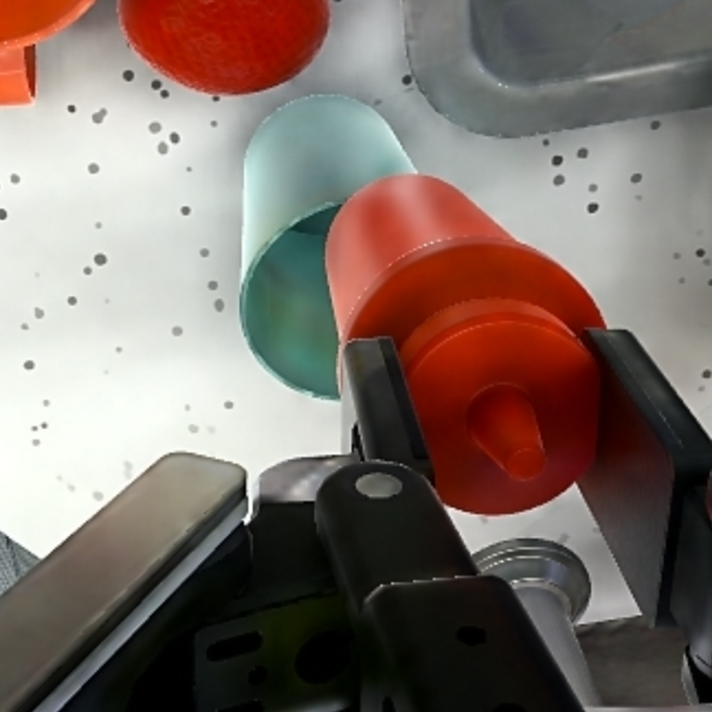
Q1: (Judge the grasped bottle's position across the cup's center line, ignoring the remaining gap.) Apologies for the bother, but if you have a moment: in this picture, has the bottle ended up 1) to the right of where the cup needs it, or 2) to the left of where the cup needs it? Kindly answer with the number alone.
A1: 1

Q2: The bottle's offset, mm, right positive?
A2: 12 mm

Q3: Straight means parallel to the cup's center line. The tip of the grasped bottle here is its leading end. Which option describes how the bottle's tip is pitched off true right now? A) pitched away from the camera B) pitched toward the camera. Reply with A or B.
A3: A

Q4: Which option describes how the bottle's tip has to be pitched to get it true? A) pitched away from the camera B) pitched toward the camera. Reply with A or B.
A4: B

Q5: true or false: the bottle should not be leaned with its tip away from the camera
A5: true

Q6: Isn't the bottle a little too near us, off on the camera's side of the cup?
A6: Yes
